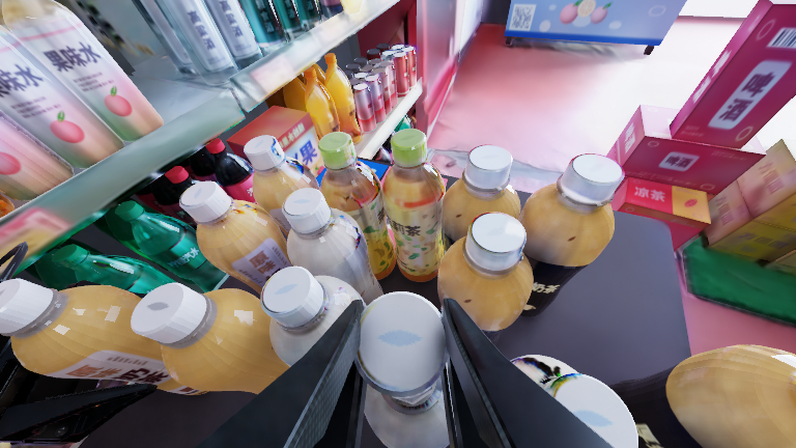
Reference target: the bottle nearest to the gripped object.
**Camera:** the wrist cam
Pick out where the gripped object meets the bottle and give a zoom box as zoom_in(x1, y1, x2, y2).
zoom_in(320, 268, 500, 448)
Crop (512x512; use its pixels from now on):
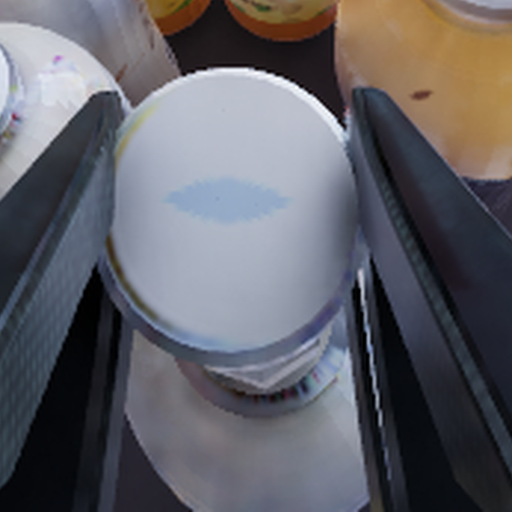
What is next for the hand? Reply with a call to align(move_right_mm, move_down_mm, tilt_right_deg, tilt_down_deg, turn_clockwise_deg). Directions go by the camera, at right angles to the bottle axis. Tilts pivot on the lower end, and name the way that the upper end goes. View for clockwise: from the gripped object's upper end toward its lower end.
align(0.6, 1.5, 0, -4, 0)
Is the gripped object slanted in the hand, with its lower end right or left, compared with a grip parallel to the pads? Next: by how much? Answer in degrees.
2° right
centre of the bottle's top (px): [252, 285]
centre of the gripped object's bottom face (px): [236, 228]
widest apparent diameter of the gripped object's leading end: 263 px
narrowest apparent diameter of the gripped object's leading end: 241 px
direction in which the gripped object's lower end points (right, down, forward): [0.07, 0.55, 0.83]
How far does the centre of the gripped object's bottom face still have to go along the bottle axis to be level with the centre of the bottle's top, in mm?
Hard to tell from nearly end-on: about 23 to 38 mm. A side view would settle it.
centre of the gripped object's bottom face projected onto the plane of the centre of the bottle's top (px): [248, 275]
